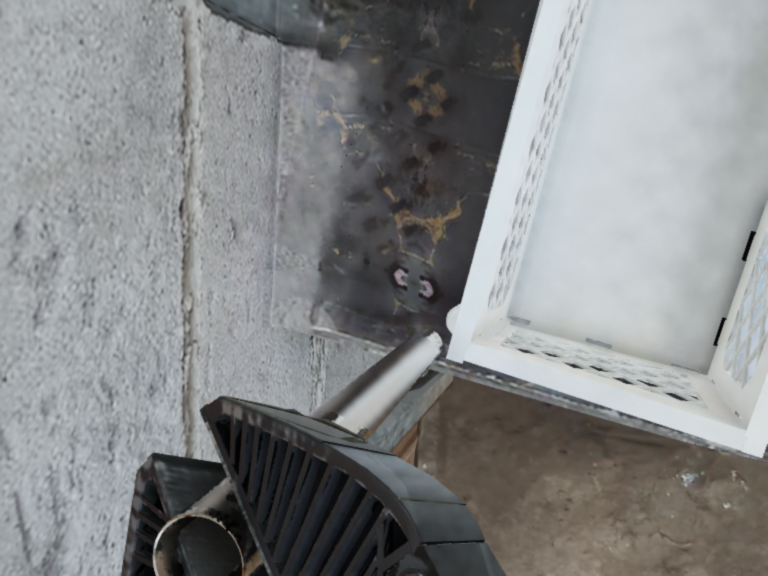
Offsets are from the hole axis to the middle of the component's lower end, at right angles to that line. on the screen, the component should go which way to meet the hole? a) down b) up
a

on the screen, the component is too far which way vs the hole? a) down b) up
b

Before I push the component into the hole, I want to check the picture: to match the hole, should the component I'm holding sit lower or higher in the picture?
lower

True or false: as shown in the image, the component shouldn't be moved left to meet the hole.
False

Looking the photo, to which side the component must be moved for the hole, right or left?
Left

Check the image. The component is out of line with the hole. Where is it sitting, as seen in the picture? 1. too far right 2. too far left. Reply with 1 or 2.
1

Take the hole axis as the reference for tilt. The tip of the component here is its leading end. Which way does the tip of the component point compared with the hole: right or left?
Left

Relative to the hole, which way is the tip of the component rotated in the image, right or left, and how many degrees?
Left, 5 degrees

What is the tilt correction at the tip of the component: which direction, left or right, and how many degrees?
Right, 5°
